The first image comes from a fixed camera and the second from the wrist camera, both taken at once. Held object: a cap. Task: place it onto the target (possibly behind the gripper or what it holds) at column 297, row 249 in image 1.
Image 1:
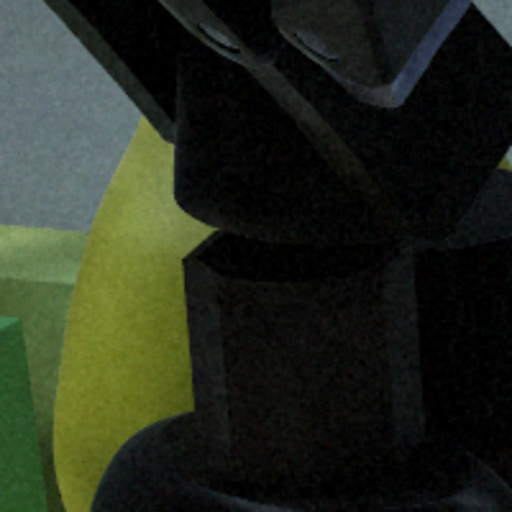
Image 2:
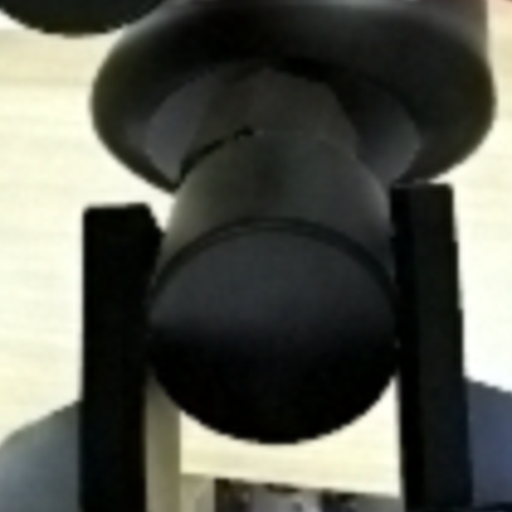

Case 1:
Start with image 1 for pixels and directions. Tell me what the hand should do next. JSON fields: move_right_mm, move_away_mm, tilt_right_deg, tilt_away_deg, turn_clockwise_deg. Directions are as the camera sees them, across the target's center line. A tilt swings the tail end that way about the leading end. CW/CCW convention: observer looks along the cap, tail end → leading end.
{"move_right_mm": -2.0, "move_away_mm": 3.3, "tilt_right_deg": -6, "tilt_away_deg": 2, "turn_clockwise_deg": 0}
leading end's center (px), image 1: (312, 199)
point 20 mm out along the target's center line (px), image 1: (285, 76)
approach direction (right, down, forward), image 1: [0.08, 0.95, 0.30]
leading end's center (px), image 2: (280, 238)
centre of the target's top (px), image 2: (258, 210)
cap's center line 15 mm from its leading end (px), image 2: (276, 290)
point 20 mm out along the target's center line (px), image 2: (236, 285)
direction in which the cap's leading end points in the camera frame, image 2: [0.06, -0.40, 0.91]
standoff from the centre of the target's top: 7 mm
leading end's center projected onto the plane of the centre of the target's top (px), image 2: (286, 215)
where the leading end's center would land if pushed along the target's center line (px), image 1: (316, 258)
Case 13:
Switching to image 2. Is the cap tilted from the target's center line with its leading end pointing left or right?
left
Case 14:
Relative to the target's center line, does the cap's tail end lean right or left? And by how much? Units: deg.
right, 4.1°
